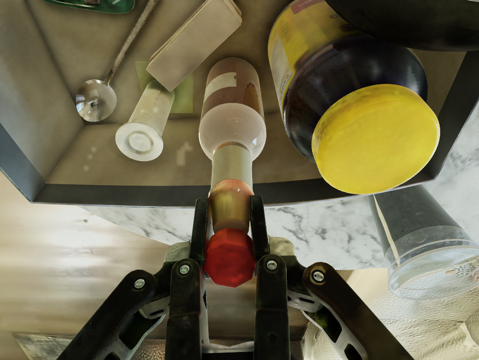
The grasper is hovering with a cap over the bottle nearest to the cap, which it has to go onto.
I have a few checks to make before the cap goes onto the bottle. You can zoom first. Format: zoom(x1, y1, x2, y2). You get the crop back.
zoom(180, 210, 280, 310)
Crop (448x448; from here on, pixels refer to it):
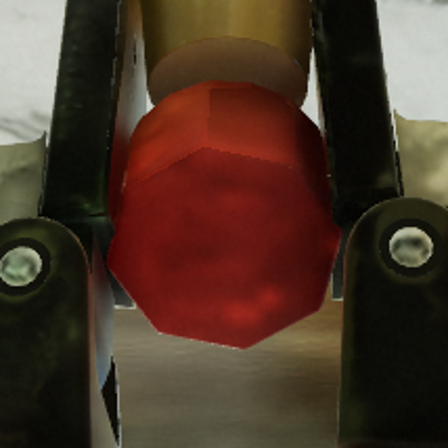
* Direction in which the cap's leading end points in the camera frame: [-0.01, -0.30, 0.95]
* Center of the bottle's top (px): [227, 90]
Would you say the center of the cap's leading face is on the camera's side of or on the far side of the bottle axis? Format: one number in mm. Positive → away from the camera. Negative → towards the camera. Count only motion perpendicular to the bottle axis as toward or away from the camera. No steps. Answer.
6.7
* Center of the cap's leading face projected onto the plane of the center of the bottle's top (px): [228, 127]
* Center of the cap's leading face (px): [227, 175]
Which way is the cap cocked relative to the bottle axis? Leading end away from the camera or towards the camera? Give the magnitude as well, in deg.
Away, 24 degrees
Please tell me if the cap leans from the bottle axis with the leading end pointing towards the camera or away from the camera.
Away
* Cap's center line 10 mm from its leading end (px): [225, 225]
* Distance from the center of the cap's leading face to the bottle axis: 6.7 mm
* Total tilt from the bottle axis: 24 degrees
